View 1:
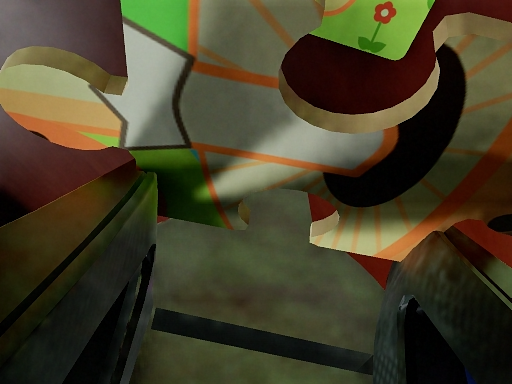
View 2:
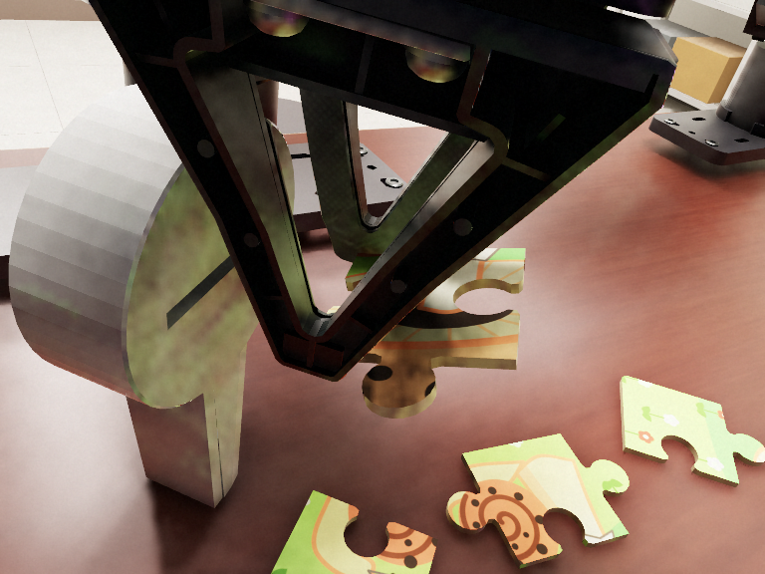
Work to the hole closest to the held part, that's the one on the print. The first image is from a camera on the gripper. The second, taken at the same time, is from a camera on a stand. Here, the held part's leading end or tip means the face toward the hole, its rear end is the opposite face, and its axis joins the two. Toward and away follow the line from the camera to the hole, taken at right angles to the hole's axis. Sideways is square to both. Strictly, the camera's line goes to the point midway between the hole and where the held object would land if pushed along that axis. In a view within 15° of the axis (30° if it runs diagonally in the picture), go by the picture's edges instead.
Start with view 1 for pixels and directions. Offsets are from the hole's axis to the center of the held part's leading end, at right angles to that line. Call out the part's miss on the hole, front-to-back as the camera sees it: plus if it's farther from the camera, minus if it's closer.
+0.7 mm
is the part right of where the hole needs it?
no
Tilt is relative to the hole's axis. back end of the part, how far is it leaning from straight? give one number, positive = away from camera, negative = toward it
-19°
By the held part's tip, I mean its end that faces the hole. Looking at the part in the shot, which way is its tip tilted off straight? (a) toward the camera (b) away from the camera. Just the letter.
b
